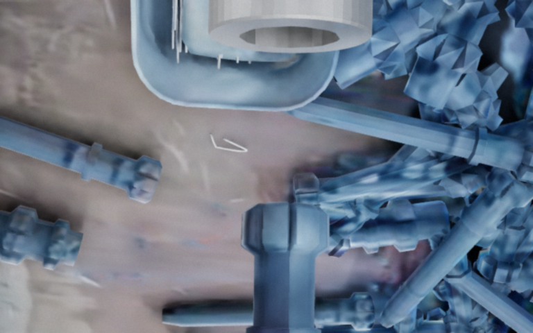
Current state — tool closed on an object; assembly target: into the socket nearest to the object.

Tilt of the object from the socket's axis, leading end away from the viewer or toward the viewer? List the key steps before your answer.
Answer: If it were straight, the object would be seen about 95° from end-on
It's seen about 80° from end-on
Its tail end leans 95 - 80 = 15° toward the viewer, so its leading end points away from the viewer
So: away
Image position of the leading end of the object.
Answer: [285, 208]
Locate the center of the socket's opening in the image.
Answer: [289, 38]
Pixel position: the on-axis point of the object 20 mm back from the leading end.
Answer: [283, 307]
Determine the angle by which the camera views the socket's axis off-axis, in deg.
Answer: 78 degrees
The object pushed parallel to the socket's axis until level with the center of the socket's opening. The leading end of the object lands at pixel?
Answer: [289, 37]
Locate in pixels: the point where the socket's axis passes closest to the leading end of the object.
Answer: [286, 208]
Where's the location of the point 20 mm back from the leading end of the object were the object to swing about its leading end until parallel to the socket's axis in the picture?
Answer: [283, 304]
